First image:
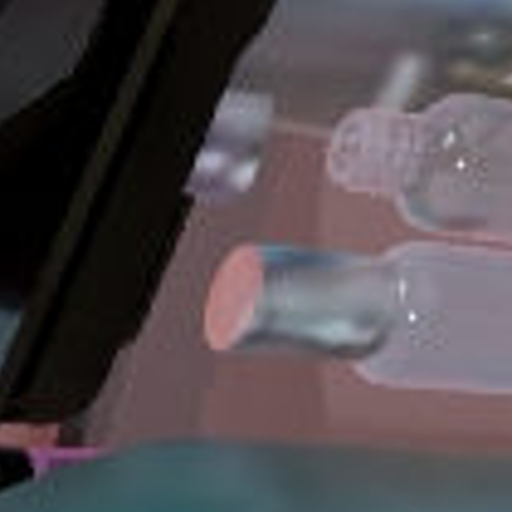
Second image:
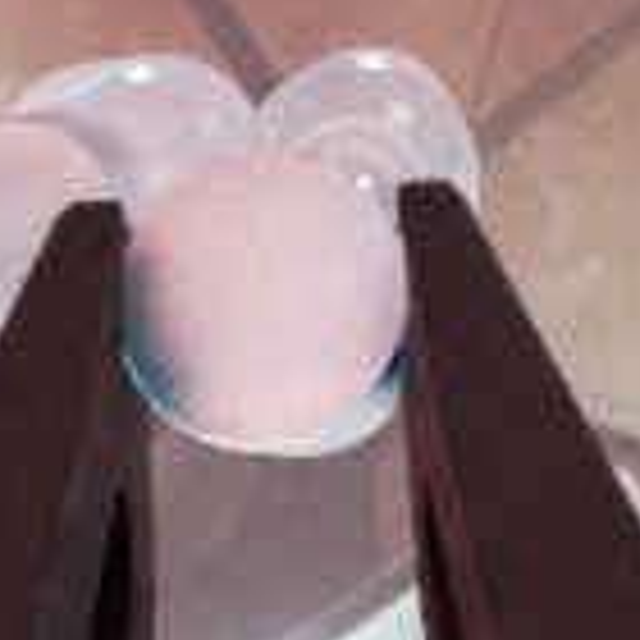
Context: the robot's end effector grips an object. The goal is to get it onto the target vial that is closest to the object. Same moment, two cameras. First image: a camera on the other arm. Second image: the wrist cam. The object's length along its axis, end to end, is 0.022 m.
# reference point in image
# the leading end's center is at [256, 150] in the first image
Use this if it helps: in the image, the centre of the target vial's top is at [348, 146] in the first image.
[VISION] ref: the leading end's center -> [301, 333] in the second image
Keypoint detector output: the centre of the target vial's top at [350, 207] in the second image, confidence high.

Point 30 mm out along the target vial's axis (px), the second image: [330, 283]
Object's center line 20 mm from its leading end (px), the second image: [263, 296]
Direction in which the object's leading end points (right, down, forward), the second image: [0.09, 0.31, 0.95]
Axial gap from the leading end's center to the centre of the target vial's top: 17 mm
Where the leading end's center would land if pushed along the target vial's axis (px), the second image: [317, 283]
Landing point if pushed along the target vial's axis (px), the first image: [362, 166]

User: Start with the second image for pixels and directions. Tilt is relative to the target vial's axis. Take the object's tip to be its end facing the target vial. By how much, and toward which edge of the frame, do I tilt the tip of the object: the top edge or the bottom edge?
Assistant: 19.8° toward the top edge

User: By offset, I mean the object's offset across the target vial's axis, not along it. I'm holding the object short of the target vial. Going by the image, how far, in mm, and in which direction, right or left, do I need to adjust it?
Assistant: 3 mm, right

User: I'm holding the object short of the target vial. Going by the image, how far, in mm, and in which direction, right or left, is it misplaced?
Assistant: 3 mm, left

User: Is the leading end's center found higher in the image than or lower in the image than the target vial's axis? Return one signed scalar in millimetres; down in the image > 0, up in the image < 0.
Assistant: 6

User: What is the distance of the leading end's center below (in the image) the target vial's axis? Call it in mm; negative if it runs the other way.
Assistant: 6
